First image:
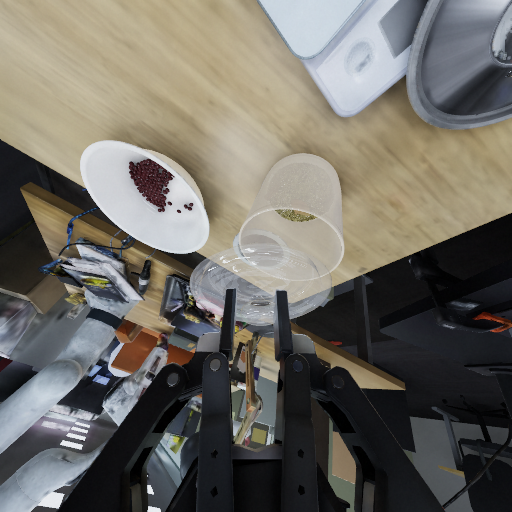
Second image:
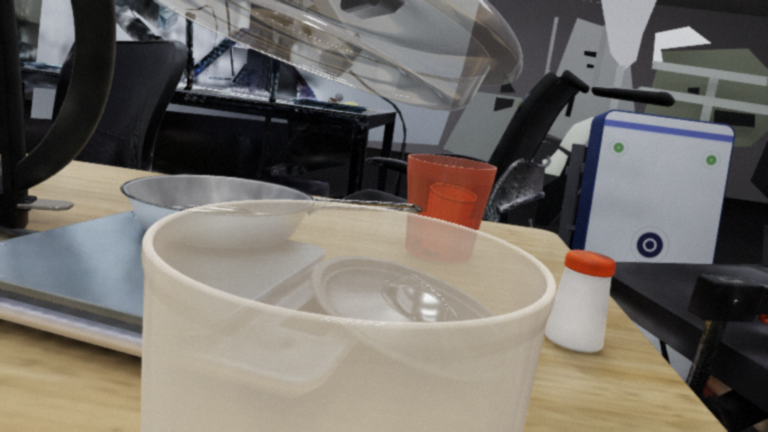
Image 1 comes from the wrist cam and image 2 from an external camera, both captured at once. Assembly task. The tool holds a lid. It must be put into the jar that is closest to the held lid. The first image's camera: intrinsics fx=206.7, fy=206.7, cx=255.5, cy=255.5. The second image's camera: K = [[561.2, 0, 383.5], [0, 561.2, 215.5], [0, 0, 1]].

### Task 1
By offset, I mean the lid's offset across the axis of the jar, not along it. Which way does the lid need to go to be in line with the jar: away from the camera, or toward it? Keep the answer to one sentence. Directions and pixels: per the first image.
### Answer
It needs to go away from the camera.
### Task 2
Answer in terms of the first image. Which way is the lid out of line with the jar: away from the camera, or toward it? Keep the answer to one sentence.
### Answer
It is out of line toward the camera.
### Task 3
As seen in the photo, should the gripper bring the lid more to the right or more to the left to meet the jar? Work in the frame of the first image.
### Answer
It should bring it more to the right.
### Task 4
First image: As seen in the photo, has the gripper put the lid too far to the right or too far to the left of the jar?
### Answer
It has put it too far to the left.
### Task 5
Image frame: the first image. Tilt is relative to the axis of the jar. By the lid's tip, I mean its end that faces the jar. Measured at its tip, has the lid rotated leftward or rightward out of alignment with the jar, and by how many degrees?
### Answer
Leftward, 14.2°
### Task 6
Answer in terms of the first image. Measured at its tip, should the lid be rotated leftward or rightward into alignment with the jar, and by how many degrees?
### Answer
Rightward, 14.2°
